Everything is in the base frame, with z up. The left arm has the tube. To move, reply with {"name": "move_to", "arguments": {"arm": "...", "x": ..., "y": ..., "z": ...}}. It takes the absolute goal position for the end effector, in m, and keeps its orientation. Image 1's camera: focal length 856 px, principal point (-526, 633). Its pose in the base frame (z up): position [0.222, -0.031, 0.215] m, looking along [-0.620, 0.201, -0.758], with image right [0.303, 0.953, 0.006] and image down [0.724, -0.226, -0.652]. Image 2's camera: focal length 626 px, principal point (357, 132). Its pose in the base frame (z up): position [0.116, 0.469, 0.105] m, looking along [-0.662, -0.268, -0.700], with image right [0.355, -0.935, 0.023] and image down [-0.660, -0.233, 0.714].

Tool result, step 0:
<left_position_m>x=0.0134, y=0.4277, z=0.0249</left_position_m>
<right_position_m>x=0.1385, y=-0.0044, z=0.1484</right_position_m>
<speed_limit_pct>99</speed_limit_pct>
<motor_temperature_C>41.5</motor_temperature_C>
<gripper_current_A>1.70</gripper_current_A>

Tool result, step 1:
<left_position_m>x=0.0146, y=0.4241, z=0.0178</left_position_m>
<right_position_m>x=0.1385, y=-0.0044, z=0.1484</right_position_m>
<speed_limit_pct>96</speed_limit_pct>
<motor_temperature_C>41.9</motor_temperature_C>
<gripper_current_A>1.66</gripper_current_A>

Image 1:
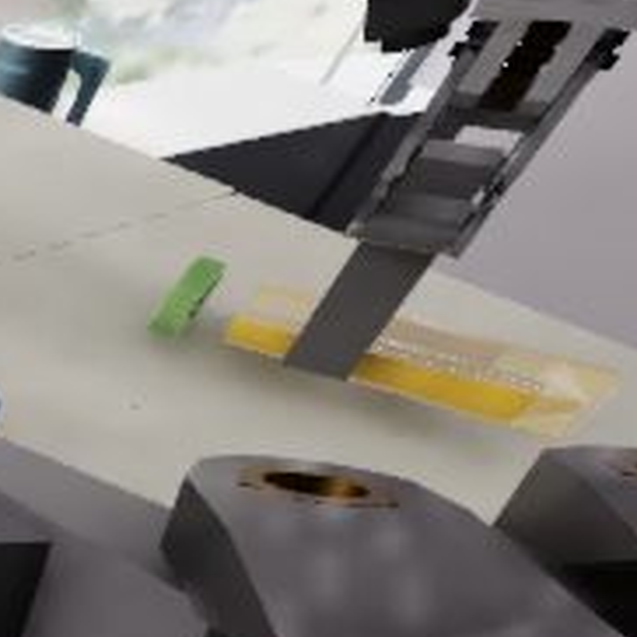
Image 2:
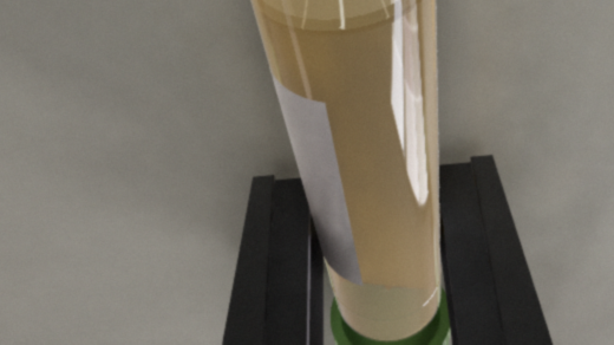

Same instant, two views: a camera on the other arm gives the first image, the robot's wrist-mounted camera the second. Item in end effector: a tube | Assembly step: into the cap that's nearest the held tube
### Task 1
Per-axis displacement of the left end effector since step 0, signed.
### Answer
x=0.0012, y=-0.0036, z=-0.0071
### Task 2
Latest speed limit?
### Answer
96%
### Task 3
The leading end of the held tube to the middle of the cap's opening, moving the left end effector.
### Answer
{"name": "move_to", "arguments": {"arm": "left", "x": 0.0002, "y": 0.4173, "z": 0.0153}}
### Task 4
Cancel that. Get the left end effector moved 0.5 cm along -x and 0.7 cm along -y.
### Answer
{"name": "move_to", "arguments": {"arm": "left", "x": 0.0096, "y": 0.4171, "z": 0.0178}}
